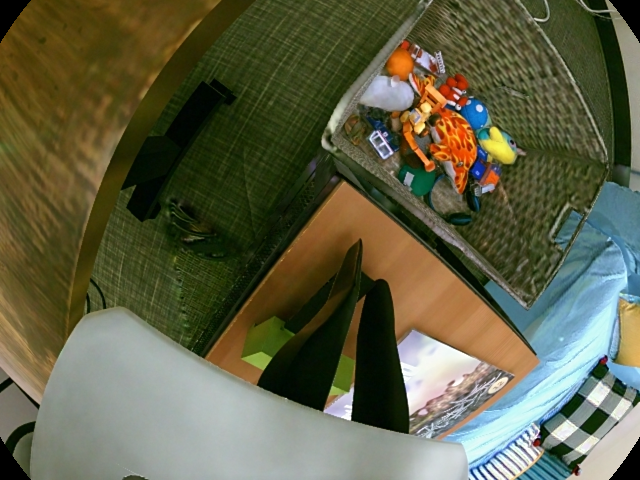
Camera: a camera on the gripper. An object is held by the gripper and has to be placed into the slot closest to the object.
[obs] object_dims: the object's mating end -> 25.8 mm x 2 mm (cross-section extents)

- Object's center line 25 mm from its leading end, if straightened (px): (317, 326)
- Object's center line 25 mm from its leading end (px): (319, 314)
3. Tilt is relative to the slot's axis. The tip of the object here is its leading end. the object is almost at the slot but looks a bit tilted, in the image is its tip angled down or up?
its tip is angled down.
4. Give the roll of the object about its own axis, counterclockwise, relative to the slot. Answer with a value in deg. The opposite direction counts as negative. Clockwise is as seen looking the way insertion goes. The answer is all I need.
0
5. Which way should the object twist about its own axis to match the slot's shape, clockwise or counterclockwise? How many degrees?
0°
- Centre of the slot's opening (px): (295, 336)
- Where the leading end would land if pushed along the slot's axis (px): (295, 335)
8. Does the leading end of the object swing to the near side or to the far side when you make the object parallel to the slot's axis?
Far side
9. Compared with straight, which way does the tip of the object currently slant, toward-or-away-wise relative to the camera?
Toward the camera
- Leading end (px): (296, 334)
